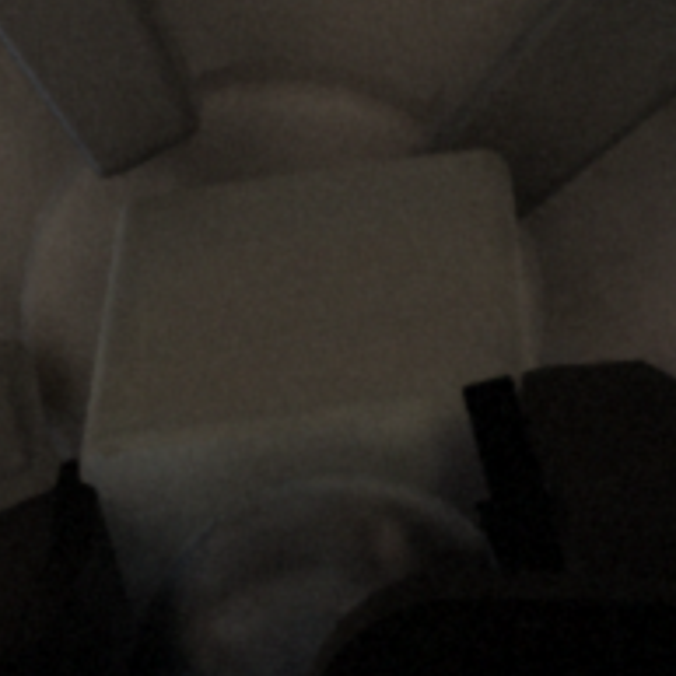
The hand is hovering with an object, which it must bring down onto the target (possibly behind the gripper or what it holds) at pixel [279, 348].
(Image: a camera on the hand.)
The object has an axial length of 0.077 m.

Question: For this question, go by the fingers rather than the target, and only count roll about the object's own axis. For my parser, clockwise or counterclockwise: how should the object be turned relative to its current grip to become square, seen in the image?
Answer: counterclockwise
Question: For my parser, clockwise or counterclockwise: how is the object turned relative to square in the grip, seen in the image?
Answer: clockwise
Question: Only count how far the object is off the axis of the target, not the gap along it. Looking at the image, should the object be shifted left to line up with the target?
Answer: Yes
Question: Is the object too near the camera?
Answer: Yes
